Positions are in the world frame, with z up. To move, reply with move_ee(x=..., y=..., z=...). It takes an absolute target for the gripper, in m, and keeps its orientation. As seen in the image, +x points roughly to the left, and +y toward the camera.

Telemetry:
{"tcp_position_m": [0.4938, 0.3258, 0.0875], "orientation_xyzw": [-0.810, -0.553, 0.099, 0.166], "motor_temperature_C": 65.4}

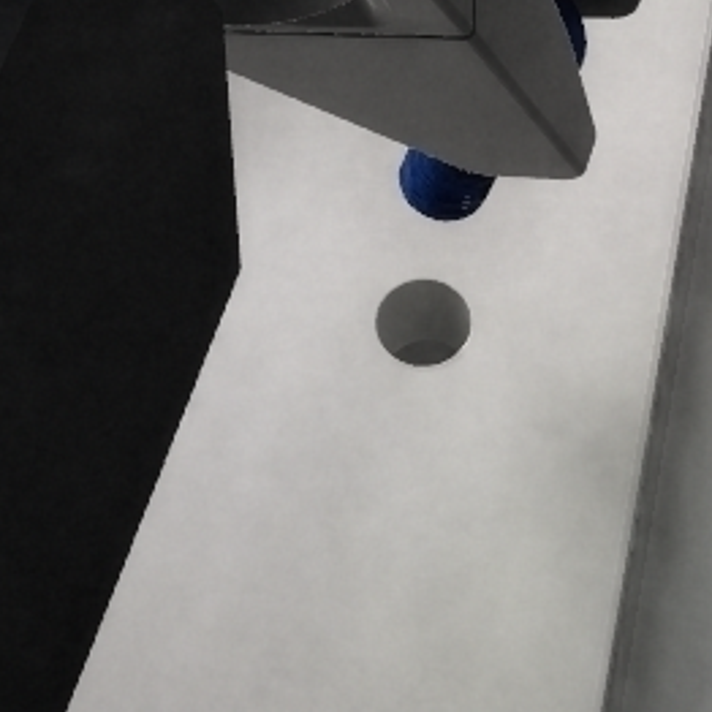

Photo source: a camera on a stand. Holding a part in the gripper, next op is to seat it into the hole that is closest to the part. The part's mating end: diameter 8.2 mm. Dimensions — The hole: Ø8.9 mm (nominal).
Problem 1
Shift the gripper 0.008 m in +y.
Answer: move_ee(x=0.4938, y=0.3338, z=0.0875)
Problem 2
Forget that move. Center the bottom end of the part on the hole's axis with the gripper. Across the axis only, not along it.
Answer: move_ee(x=0.4964, y=0.3302, z=0.0875)
